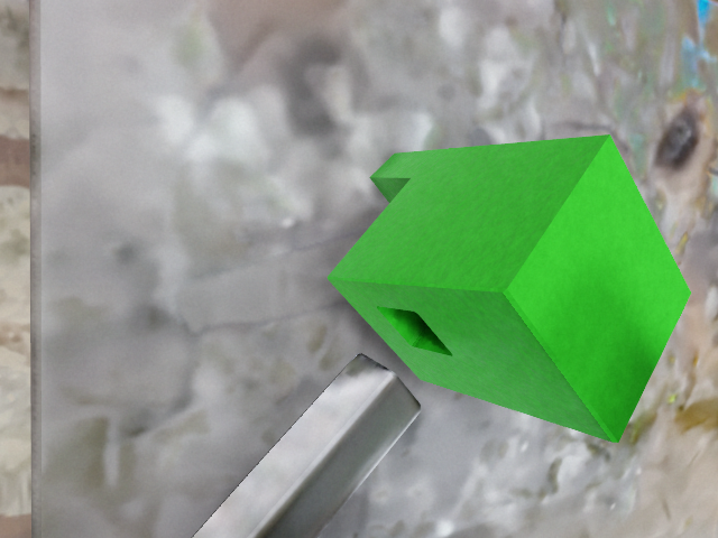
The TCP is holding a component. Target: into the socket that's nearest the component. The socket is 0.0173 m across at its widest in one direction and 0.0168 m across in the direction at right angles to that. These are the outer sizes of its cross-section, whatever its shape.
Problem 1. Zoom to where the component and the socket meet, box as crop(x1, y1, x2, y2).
crop(200, 208, 530, 538)
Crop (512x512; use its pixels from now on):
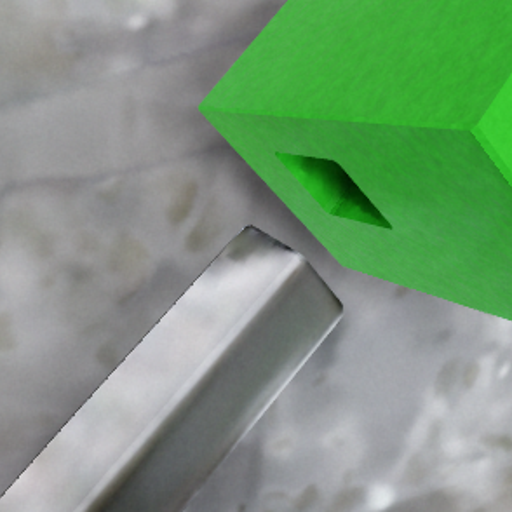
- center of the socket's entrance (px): (331, 189)
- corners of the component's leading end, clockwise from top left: (246, 219), (303, 253), (350, 312), (292, 273)
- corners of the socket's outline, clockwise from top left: (271, 151), (336, 160), (395, 230), (328, 214)
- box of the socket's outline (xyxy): [271, 151, 395, 230]
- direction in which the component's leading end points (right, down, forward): [0.67, -0.69, 0.27]
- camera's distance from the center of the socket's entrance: 12.9 cm

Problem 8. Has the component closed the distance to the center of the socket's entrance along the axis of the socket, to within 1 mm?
no
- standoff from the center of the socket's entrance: 13.7 mm
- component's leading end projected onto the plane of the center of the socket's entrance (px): (345, 196)

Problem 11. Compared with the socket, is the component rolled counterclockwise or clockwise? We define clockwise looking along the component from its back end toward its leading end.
clockwise

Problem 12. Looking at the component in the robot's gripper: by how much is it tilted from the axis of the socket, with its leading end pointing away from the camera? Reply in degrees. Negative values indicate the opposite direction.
-4

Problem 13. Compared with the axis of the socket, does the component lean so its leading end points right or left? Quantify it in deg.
5 degrees right

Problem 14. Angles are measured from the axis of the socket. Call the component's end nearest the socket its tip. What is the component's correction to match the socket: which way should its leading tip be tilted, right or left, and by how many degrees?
Left, 5 degrees

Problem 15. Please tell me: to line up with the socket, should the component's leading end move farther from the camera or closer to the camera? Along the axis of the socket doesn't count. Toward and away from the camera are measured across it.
farther

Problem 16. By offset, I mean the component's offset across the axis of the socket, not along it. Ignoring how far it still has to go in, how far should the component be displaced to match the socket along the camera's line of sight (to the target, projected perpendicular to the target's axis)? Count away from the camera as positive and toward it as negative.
+1.4 mm
